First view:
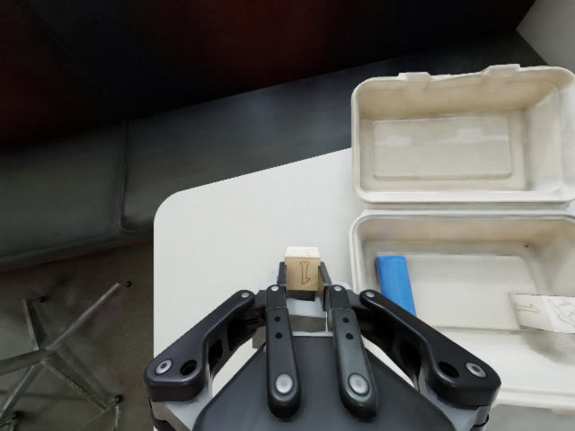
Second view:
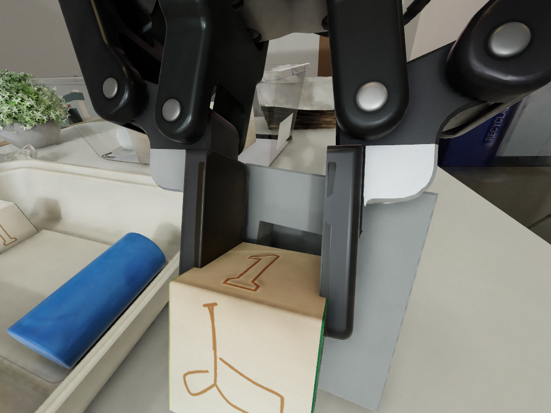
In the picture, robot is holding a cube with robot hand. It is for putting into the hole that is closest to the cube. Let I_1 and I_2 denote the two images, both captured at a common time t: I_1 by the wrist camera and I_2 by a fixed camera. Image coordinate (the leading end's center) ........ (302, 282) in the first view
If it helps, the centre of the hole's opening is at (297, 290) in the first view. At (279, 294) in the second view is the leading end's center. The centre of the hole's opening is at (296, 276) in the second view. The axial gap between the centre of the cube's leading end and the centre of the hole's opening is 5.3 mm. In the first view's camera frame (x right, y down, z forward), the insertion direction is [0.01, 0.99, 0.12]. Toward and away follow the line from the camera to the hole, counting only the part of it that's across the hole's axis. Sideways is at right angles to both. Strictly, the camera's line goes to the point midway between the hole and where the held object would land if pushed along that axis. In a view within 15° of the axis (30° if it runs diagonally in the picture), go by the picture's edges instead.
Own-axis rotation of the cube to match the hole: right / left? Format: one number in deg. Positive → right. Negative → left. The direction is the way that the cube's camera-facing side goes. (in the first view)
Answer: -4
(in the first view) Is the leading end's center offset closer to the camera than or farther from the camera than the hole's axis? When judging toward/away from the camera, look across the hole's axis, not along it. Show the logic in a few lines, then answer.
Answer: The first view: leading end at (302, 282), hole at (297, 290)
The second view: leading end at (279, 294), hole at (296, 276)
Let g be the gap along the axis, d the offset away from the first view's camera, and s the offset to the right in the first view
s ≈ 4.0 mm
In the first view it looks 6.8 mm out along the axis: 0.87 g + 0.49 d - 0.01 s = 6.8
In the second view it looks 7.4 mm out along the axis: 0.44 g + 0.84 d + 0.32 s = 7.4
Solving: g = 5.3 mm, d = 4.5 mm
Answer: farther
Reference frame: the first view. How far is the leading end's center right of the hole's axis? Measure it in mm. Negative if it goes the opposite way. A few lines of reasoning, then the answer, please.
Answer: Leading end at (302, 282), hole at (297, 290)
Gap along the axis ≈ 5.3 mm
Pushed straight in, it lands at (302, 287)
Its miss has a component of 4.3 px right
Scale that way ≈ 1.09 px/mm
Offset = 4.3 / 1.09 = 3.9 mm
Answer: 3.9
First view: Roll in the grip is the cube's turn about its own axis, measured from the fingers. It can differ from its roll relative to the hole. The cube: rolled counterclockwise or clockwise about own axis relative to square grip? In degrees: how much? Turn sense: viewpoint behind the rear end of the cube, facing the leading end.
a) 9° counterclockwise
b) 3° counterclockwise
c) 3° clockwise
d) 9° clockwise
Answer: c
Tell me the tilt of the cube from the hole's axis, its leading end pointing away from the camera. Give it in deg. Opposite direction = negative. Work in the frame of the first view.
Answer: -1
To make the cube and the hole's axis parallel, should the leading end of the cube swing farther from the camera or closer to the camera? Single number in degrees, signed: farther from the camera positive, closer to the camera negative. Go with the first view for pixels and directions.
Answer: 1
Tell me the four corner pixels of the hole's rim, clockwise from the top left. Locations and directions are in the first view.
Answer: (284, 280), (315, 282), (315, 301), (277, 298)
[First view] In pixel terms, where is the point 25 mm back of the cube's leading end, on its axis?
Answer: (302, 256)
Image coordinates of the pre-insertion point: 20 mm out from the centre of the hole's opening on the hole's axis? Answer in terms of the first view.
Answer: (297, 269)
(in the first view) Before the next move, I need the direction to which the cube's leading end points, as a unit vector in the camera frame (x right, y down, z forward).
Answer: [0.01, 0.99, 0.11]
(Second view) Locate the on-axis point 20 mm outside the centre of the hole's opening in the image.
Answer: (279, 310)
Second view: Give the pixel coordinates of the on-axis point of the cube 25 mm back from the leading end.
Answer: (244, 354)
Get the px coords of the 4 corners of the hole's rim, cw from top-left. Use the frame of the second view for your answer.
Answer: (259, 220), (356, 242), (335, 335), (247, 304)
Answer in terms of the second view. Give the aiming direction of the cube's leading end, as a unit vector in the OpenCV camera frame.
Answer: [0.30, -0.13, 0.95]
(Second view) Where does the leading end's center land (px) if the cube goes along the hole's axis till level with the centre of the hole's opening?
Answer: (283, 287)
